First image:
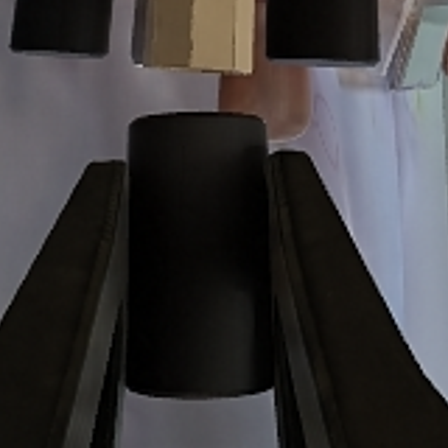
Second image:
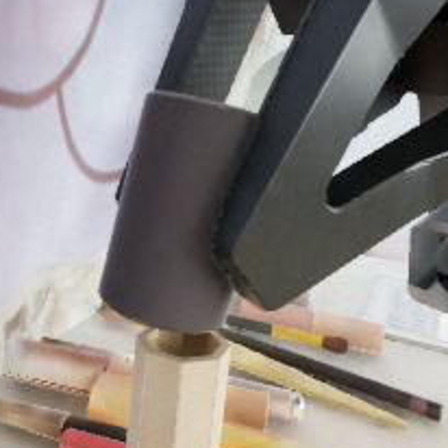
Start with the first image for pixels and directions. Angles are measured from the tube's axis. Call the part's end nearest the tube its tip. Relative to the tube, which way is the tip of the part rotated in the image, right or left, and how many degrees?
Left, 4 degrees
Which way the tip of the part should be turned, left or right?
It should be turned to the right.
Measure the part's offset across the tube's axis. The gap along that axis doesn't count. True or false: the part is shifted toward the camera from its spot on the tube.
False
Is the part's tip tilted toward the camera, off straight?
No.
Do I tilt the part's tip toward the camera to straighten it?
Yes.
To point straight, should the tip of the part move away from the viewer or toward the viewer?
toward
